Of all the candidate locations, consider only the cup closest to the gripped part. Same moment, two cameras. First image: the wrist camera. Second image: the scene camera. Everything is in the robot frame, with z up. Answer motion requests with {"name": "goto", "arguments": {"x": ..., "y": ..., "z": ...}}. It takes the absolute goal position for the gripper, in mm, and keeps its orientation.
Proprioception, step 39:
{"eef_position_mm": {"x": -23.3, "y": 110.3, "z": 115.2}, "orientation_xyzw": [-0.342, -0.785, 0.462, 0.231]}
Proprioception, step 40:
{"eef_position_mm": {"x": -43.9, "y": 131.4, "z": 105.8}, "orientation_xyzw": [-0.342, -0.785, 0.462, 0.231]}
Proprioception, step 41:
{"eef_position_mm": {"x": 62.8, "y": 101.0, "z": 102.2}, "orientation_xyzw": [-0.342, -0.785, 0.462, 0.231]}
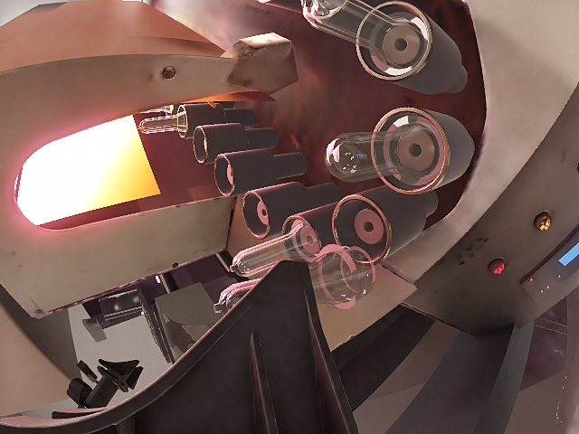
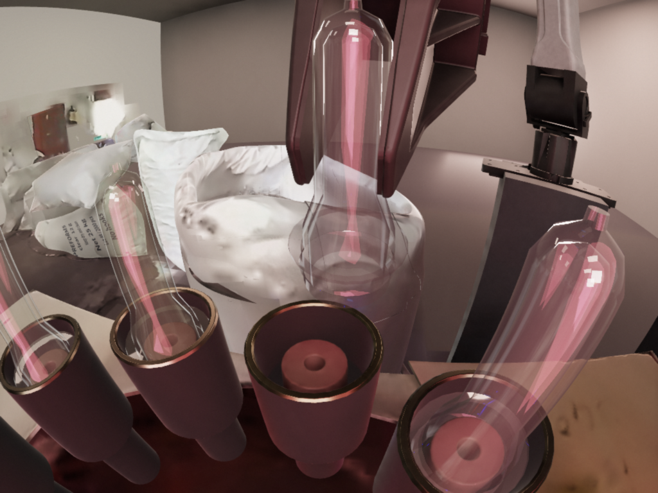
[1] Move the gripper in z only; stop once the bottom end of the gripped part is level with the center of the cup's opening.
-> {"name": "goto", "arguments": {"x": 62.8, "y": 101.0, "z": 89.5}}

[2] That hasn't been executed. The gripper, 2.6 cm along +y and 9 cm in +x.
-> {"name": "goto", "arguments": {"x": 152.8, "y": 127.0, "z": 102.2}}

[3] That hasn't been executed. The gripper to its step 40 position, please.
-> {"name": "goto", "arguments": {"x": -43.9, "y": 131.4, "z": 105.8}}
